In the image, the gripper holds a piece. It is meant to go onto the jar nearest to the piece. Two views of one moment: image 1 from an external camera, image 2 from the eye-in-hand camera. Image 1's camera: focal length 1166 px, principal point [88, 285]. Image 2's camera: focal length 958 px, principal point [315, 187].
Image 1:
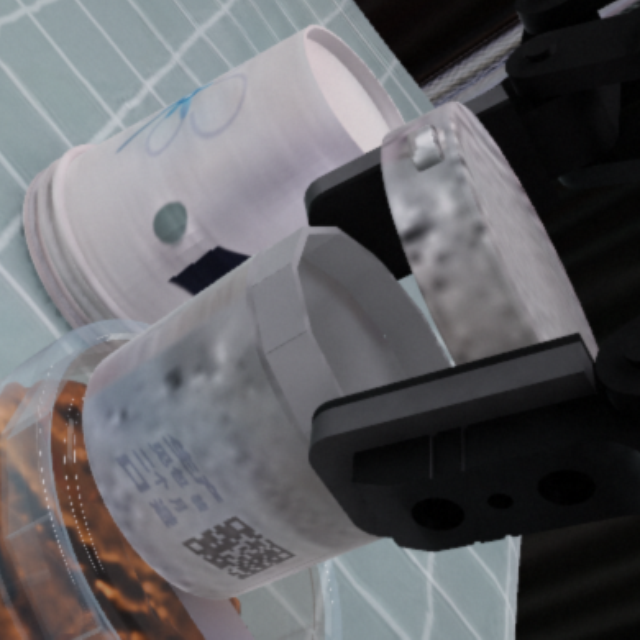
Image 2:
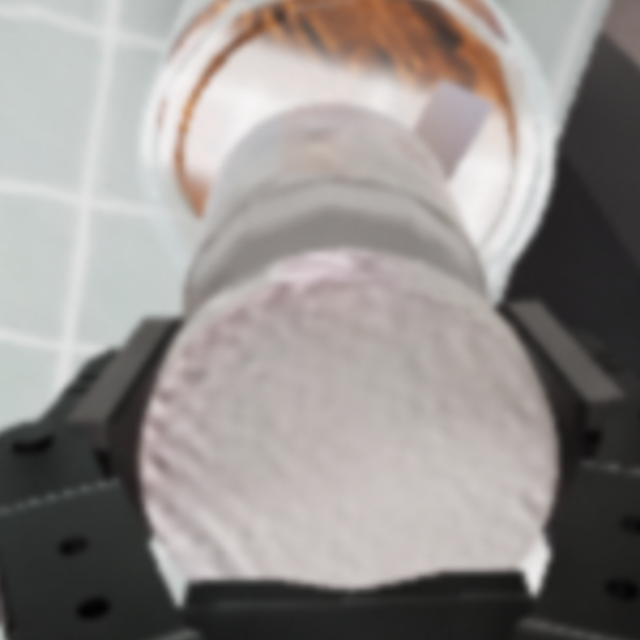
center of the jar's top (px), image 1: [389, 356]
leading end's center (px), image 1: [467, 297]
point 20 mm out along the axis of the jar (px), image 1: [502, 295]
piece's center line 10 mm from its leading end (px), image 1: [533, 269]
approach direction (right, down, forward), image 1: [-0.70, 0.48, 0.53]
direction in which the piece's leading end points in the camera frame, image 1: [-0.80, 0.40, 0.46]
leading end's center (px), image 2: [346, 431]
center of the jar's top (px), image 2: [337, 347]
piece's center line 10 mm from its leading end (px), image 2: [348, 472]
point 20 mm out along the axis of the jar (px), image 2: [343, 432]
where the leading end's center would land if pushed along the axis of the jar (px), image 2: [340, 363]
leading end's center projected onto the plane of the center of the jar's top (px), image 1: [378, 346]

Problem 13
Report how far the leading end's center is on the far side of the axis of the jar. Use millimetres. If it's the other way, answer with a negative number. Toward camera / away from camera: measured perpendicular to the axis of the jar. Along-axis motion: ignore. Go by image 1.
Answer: -2.2

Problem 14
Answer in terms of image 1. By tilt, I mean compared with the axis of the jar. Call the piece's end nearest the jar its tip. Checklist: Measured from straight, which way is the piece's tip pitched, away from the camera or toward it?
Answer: The tip is pitched 5.7° toward the camera.

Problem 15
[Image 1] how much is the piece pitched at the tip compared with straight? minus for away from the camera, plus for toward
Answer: +5.7°
